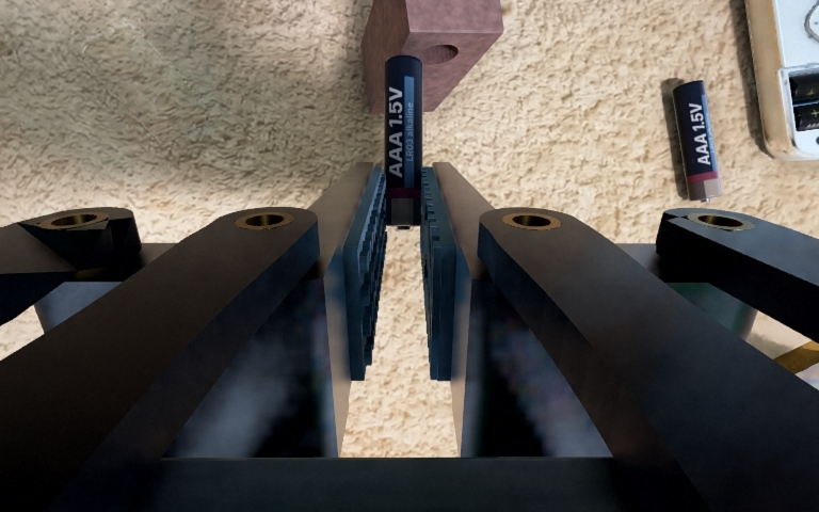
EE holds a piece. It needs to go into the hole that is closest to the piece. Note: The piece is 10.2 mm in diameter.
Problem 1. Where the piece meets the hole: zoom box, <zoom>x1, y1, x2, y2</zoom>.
<zoom>260, 0, 510, 250</zoom>
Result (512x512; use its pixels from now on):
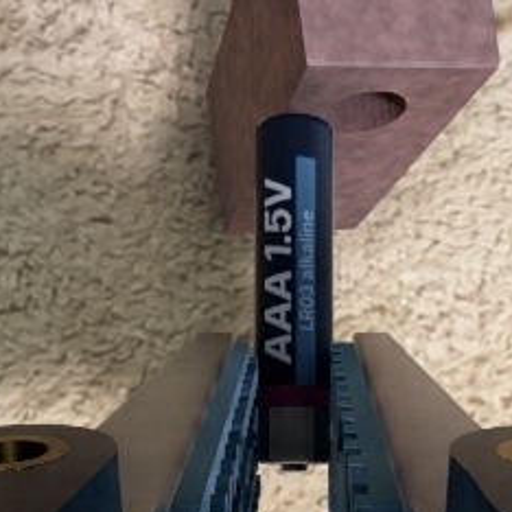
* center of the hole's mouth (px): (363, 112)
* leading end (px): (293, 128)
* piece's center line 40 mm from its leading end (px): (294, 437)
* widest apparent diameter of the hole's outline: 87 px
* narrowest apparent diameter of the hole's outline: 39 px
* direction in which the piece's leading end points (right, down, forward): [0.00, -1.00, -0.01]
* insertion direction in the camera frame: [-0.13, -0.99, -0.01]
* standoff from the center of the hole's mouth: 3 mm
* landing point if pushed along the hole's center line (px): (291, 105)
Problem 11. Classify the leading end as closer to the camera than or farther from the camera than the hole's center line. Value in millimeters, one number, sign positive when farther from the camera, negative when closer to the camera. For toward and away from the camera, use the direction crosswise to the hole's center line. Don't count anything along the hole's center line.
-6
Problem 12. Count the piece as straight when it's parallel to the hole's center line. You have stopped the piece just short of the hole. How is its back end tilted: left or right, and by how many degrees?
Left, 7.4°
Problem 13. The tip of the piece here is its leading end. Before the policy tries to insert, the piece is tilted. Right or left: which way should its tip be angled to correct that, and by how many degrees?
Left, 7.4 degrees
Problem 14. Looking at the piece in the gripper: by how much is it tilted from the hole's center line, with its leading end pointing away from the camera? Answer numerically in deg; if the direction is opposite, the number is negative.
0.8
